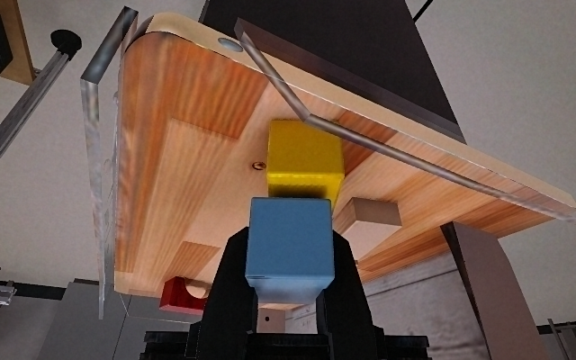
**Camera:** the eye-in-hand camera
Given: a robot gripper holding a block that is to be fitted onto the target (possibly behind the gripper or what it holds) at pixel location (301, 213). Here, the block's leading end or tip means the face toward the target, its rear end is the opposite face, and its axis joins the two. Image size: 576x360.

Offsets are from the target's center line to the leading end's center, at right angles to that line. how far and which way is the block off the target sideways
6 mm left
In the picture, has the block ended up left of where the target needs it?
Yes
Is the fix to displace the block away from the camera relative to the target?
No
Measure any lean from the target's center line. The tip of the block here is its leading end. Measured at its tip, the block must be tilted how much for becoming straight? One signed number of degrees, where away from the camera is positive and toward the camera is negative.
+4°
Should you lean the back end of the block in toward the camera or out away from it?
toward
